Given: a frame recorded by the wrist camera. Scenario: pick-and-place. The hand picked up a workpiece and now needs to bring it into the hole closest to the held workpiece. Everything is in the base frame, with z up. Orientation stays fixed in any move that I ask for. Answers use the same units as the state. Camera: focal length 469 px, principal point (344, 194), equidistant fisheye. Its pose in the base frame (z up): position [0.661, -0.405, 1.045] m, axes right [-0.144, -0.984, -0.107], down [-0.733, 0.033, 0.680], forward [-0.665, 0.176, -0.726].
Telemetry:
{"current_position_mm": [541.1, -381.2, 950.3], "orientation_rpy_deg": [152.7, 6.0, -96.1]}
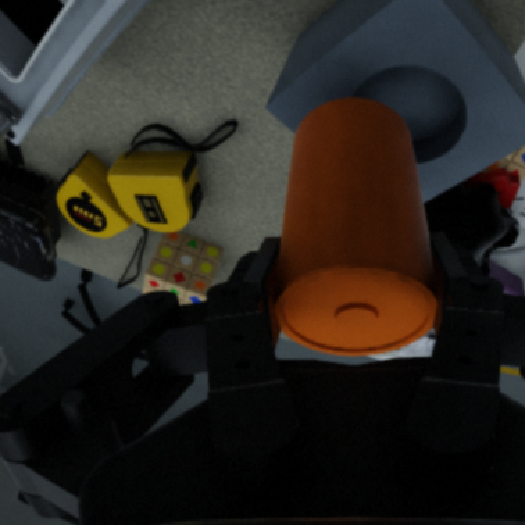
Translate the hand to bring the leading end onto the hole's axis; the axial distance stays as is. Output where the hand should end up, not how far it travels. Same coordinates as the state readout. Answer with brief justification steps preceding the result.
Now at [541.1, -381.2, 950.3]
Move by [-1.7, -22.3, 0.0]
x: 541.1 - 1.7 = 539.4
y: -381.2 - 22.3 = -403.5
z: 950.3 + 0.0 = 950.3
Answer: [539.4, -403.5, 950.3]
